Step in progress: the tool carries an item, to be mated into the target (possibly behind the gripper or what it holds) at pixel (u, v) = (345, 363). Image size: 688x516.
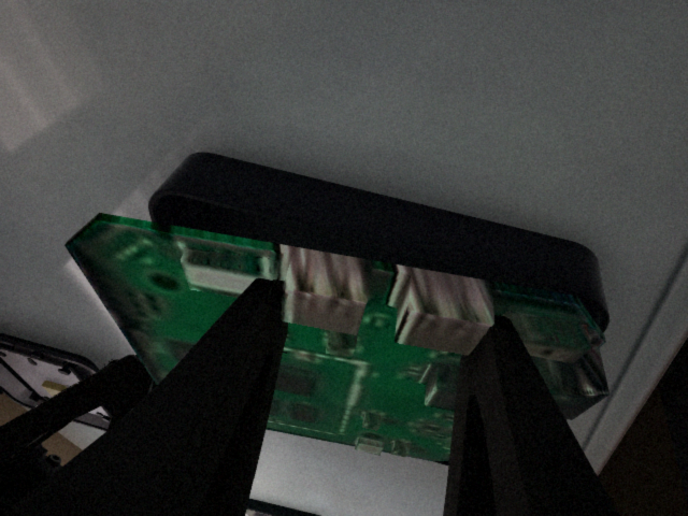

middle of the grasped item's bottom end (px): (321, 375)
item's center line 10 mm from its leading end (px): (314, 413)
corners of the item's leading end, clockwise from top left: (44, 203), (636, 306), (460, 462), (175, 408)
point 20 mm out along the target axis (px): (326, 425)
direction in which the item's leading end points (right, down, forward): [0.16, -0.77, 0.62]
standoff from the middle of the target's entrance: 14.0 mm
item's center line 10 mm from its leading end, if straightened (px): (310, 411)
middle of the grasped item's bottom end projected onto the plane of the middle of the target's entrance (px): (335, 332)

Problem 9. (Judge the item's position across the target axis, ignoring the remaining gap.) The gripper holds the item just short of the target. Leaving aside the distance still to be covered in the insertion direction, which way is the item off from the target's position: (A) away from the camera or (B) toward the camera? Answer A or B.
B

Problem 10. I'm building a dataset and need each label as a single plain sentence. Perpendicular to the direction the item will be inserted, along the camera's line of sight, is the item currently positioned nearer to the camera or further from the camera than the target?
It is positioned nearer to the camera.

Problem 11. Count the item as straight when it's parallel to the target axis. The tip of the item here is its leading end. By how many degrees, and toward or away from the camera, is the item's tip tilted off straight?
4 degrees, toward the camera.

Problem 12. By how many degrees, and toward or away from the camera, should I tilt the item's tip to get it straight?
4 degrees, away from the camera.

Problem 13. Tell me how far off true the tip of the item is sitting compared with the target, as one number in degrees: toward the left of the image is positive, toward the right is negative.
6°

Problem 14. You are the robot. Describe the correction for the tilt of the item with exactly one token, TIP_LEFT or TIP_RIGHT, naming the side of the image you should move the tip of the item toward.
TIP_RIGHT

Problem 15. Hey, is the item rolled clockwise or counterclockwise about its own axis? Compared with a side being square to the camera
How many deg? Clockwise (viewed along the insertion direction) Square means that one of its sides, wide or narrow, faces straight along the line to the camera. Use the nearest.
3° counterclockwise

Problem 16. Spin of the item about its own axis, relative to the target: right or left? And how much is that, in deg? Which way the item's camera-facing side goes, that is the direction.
0°

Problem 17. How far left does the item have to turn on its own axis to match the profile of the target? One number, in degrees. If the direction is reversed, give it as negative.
0

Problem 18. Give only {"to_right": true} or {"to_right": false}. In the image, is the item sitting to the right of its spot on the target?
{"to_right": false}

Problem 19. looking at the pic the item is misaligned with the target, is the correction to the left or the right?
to the right
